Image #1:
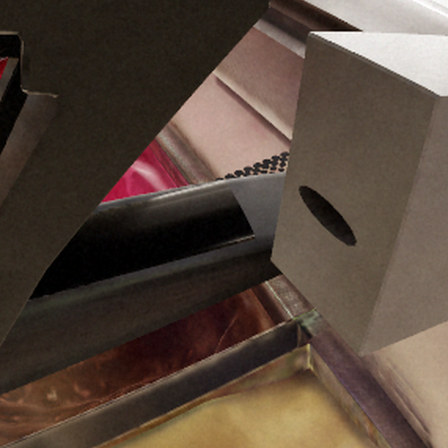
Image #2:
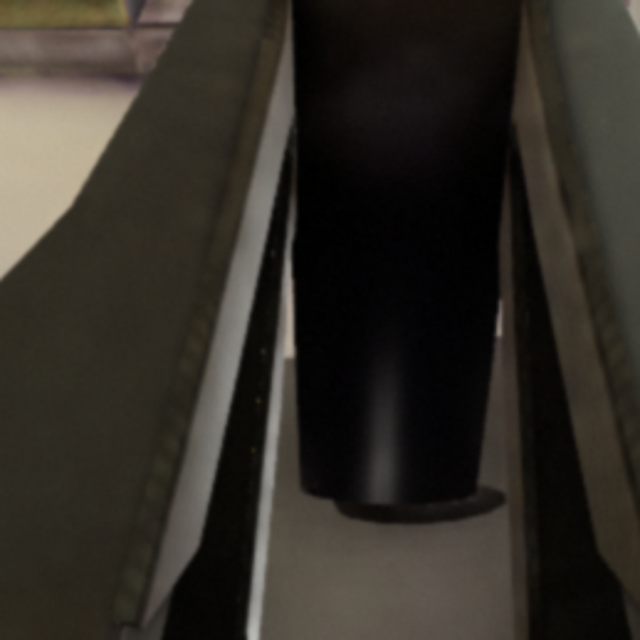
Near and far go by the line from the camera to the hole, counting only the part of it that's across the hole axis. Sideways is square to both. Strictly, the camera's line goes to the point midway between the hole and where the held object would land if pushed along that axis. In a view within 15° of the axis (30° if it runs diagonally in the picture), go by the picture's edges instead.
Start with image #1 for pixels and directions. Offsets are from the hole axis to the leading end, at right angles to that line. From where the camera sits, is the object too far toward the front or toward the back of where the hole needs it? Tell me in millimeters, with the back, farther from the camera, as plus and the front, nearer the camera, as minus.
-3.5 mm

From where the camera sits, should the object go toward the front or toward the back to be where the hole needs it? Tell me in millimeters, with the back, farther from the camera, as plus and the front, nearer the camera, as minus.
+3.5 mm

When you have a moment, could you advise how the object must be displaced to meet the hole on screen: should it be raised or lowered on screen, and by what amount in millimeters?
Lowered, 4.2 mm

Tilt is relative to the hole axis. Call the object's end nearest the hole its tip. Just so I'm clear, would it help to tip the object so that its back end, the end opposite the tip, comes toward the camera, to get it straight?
Yes

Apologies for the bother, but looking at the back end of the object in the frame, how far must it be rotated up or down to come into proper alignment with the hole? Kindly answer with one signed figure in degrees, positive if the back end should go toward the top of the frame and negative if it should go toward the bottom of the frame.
+3°
